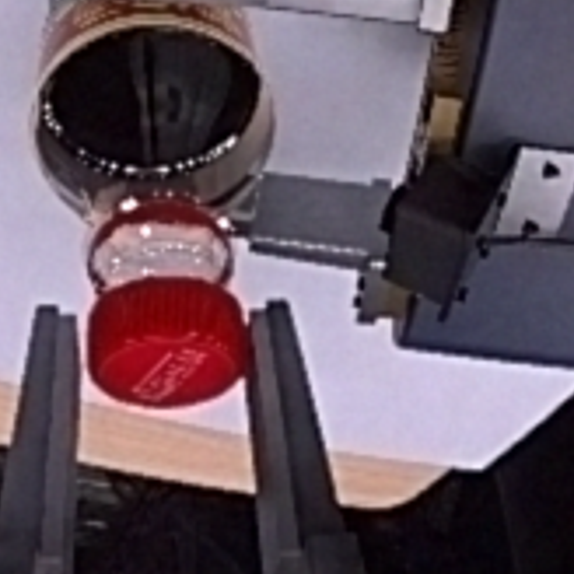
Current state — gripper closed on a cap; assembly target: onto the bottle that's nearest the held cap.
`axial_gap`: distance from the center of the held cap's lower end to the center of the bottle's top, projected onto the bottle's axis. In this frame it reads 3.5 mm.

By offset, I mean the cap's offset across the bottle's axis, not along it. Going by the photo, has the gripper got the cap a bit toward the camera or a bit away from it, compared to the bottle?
A bit toward the camera, 2 mm.
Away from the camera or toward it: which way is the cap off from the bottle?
toward
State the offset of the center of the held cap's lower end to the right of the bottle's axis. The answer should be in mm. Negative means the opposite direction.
0
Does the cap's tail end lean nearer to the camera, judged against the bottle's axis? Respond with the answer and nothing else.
No
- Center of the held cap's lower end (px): (165, 319)
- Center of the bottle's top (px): (163, 312)
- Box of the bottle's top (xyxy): [98, 268, 227, 351]
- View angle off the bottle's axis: 50°
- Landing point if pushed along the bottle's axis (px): (164, 305)
